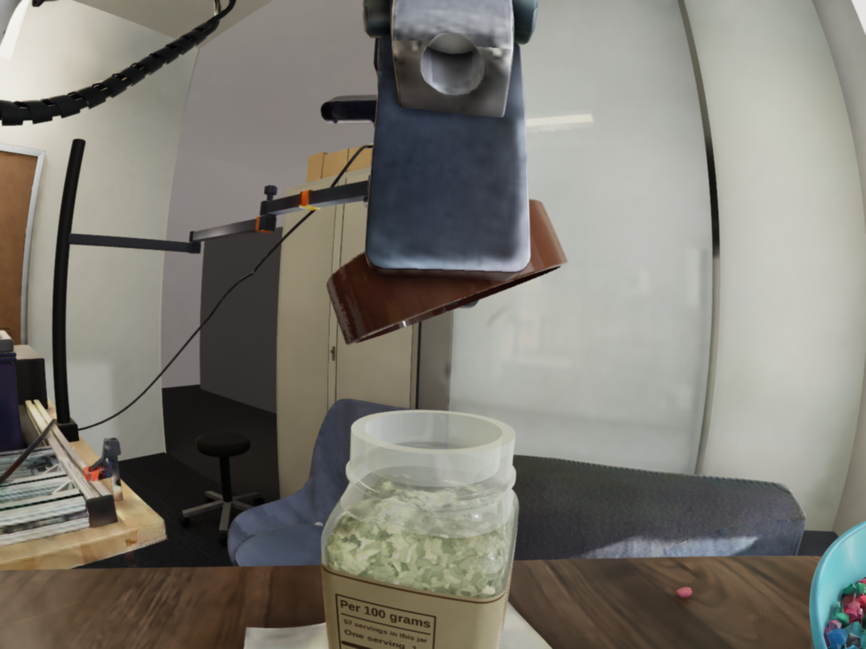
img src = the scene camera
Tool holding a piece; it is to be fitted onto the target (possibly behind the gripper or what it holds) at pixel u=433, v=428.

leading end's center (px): [458, 305]
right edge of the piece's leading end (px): [565, 265]
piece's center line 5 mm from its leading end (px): [449, 280]
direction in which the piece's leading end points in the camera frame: [0.35, 0.94, 0.00]
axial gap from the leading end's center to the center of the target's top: 28 mm
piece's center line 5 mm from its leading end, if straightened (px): [459, 279]

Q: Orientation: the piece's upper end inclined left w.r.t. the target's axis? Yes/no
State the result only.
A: yes

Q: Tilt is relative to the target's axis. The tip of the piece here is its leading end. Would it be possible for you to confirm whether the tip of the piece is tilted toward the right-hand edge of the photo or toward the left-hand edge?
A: It is tilted toward the right-hand edge.

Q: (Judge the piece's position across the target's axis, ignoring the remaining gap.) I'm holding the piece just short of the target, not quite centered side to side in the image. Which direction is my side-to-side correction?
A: Leftward.

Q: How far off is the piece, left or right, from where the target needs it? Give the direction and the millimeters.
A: 4 mm right

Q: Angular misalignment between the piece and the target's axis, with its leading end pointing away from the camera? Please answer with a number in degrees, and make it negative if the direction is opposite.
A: -1

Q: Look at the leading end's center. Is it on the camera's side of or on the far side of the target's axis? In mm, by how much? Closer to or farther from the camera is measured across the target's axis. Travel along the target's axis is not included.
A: 15 mm to the camera's side

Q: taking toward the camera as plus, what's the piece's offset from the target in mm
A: +15 mm
